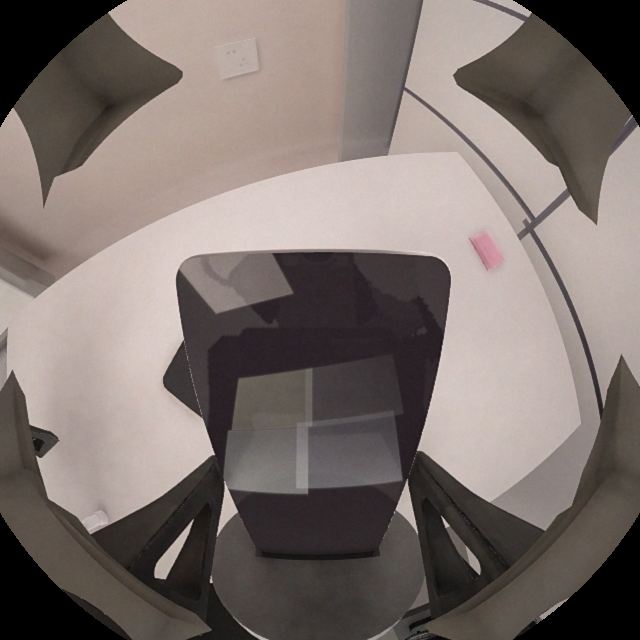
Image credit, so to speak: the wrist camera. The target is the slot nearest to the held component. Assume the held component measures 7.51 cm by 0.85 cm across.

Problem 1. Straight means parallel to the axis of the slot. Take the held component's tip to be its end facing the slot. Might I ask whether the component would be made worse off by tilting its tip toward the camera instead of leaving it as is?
No

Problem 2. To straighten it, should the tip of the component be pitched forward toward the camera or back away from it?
The tip should be pitched forward toward the camera.

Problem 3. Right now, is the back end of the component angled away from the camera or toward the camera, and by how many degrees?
Toward the camera, 10 degrees

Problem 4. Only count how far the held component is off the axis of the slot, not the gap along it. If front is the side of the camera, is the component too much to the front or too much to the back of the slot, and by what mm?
Too much to the back, 2 mm.
